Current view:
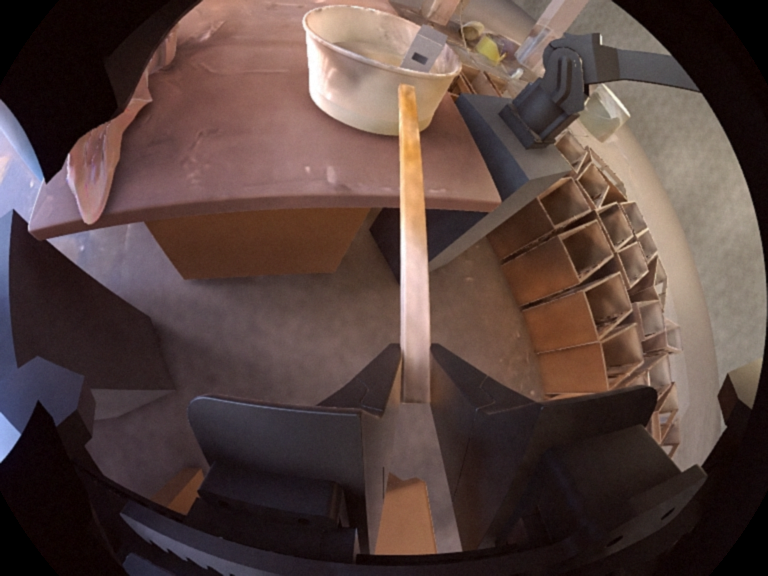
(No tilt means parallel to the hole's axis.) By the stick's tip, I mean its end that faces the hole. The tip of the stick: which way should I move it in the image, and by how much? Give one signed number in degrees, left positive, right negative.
-13°
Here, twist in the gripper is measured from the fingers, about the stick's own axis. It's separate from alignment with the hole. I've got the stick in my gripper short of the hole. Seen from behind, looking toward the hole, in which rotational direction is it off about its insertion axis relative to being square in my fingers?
Clockwise
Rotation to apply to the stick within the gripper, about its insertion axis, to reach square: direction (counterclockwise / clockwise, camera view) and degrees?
counterclockwise, 18°
